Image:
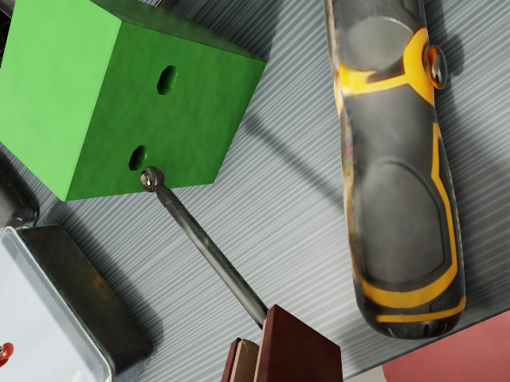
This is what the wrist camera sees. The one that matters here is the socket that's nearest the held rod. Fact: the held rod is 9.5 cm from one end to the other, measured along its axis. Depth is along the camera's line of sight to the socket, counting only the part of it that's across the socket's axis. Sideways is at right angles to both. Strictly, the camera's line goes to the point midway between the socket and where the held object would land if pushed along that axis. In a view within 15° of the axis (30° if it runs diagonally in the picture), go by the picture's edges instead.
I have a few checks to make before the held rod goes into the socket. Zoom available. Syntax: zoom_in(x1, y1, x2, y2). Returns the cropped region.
zoom_in(100, 110, 220, 230)
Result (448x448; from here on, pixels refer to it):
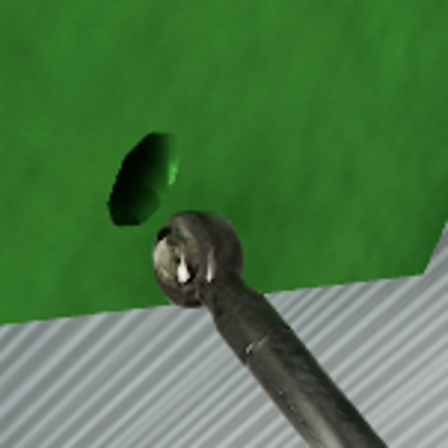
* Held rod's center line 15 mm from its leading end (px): [254, 331]
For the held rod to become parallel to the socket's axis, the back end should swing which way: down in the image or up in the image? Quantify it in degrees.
10 degrees up
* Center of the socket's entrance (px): [145, 179]
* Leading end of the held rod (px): [171, 227]
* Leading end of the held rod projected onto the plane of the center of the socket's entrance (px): [131, 195]
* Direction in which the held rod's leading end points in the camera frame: [-0.62, -0.67, 0.41]
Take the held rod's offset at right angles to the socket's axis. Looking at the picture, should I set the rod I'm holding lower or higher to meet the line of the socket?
higher
